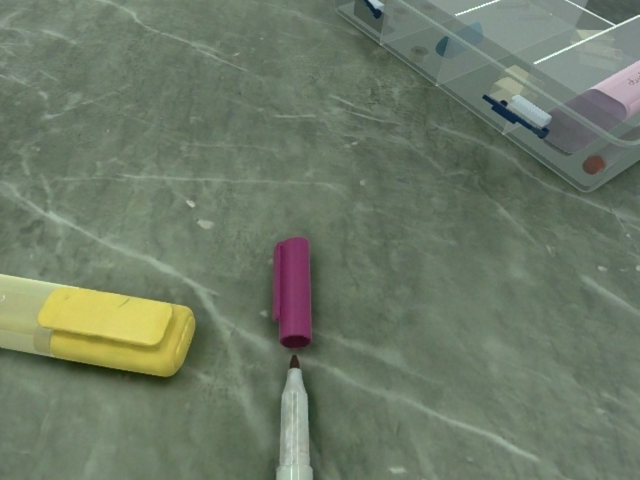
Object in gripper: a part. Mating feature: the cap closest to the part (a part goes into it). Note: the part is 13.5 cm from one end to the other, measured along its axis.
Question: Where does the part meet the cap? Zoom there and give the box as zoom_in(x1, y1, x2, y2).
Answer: zoom_in(200, 290, 360, 450)
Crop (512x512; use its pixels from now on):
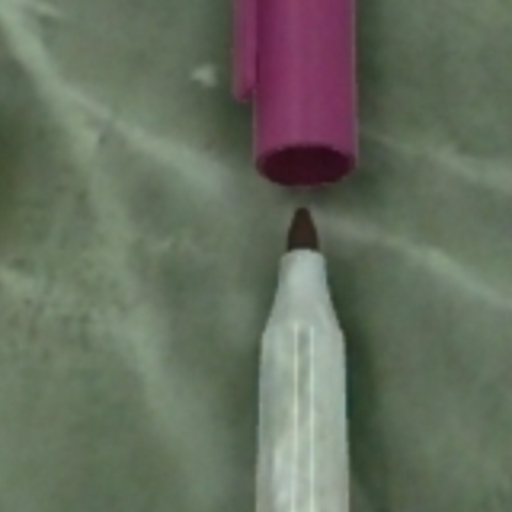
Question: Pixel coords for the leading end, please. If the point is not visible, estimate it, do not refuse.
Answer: x=302, y=208
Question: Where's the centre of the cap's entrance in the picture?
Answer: x=305, y=165
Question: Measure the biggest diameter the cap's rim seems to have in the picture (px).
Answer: 89 px
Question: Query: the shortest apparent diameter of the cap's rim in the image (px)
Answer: 39 px
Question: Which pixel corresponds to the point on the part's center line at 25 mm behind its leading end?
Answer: x=302, y=457
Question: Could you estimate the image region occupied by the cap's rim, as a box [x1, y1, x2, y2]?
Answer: [261, 145, 349, 185]
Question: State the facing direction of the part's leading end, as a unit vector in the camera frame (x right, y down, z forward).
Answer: [-0.03, -0.76, 0.65]
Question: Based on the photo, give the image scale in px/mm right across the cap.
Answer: 9.5
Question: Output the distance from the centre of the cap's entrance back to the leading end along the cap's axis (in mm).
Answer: 5.5 mm
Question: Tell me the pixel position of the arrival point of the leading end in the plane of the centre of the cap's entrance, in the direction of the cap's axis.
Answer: x=301, y=159
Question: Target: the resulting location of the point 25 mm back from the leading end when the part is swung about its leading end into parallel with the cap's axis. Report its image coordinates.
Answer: x=306, y=462
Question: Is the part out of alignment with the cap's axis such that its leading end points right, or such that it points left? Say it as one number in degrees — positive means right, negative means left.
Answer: 1
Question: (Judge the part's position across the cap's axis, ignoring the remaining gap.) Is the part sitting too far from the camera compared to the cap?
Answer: No
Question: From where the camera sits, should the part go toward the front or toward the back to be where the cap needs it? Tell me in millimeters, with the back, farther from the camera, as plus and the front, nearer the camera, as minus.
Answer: +1.6 mm
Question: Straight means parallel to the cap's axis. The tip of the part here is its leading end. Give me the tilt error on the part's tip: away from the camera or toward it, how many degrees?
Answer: Away from the camera, 3°
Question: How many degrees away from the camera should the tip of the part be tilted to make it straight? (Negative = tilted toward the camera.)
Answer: -3°
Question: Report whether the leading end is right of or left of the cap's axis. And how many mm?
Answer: Left, 0.4 mm
